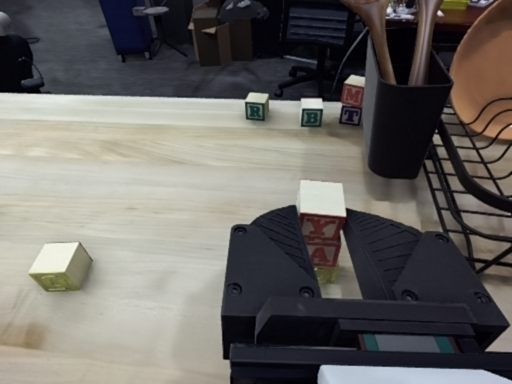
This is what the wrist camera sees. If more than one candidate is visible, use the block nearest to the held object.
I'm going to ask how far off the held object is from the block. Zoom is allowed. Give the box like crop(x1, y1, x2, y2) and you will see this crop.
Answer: crop(260, 170, 360, 270)
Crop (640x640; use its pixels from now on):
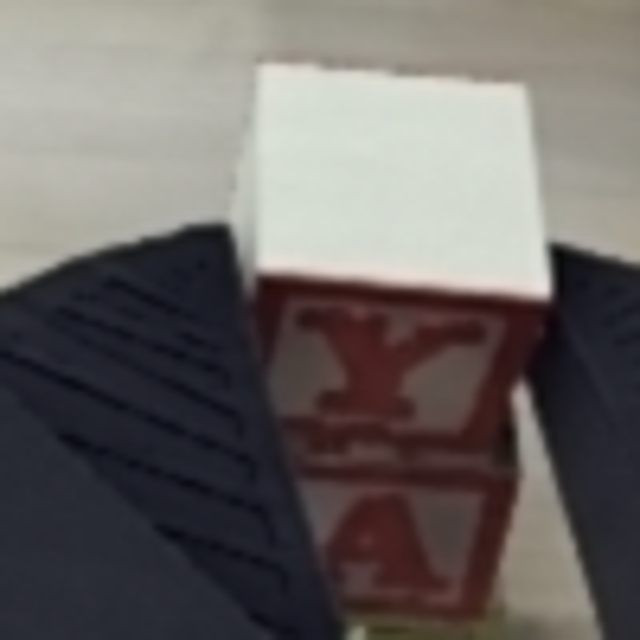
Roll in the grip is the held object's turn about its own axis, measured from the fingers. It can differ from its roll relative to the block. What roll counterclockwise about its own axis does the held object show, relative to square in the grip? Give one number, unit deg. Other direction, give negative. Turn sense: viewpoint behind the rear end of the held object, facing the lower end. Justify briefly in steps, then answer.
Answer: Across its lower end, its midline runs from (224, 322) to (477, 346)
Square in the fingers, that would run from (224, 330) to (476, 338)
So it's rolled about 4° clockwise
=> -4
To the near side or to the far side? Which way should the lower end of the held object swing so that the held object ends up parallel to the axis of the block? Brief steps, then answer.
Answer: If it were straight, the held object would be seen about 42° from end-on
It's seen about 37° from end-on
Its rear end leans 42 - 37 = 5° to the near side, so its lower end points to the far side
=> near side
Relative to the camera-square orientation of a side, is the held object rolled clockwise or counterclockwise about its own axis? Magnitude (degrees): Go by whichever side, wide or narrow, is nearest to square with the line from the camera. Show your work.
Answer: Across its lower end, its midline runs from (224, 322) to (477, 346)
Square to the camera, that would run from (228, 297) to (475, 372)
So it's rolled about 15° counterclockwise
=> counterclockwise, 15°
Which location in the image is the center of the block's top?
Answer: (383, 362)
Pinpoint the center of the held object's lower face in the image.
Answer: (350, 334)
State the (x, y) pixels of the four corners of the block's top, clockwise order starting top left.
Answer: (256, 259), (502, 274), (524, 478), (253, 458)
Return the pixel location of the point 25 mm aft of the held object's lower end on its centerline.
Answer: (390, 197)
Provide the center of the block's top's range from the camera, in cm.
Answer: 23.0 cm
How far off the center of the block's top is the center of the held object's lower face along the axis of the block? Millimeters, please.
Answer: 3.1 mm
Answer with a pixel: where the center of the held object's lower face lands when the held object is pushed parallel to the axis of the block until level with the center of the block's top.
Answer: (347, 351)
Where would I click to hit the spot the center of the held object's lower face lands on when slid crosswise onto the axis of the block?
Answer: (386, 345)
